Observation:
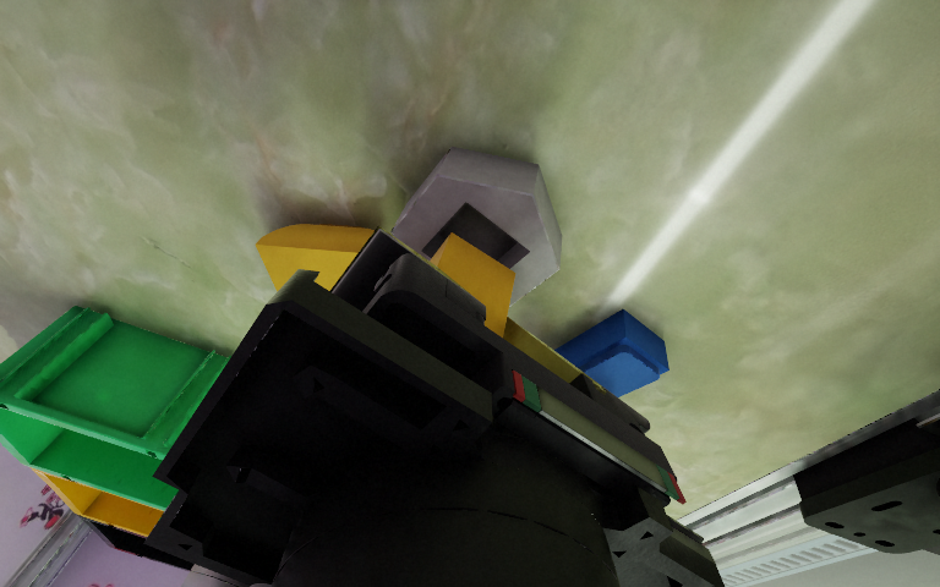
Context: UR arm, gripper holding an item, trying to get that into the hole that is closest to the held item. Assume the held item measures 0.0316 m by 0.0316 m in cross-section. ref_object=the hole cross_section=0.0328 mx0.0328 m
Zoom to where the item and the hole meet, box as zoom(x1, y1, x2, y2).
zoom(360, 200, 560, 400)
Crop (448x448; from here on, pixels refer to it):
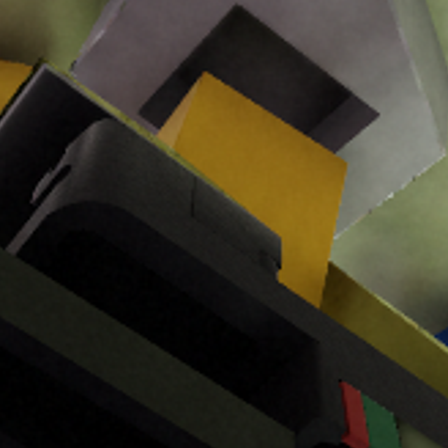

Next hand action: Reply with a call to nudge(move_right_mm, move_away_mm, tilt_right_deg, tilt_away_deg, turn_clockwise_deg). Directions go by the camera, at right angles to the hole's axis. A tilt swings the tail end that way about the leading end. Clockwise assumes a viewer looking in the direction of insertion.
nudge(0.6, -12.1, 0, 0, 5)

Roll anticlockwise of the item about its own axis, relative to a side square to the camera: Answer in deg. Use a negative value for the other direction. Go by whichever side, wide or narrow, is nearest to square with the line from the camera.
-17
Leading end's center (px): (234, 168)
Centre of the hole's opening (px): (254, 114)
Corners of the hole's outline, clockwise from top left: (236, 2), (381, 114), (269, 208), (135, 113)
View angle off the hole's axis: 39°
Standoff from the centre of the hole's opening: 2.6 mm
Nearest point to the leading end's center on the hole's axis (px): (252, 122)
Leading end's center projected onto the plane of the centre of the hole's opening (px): (236, 160)
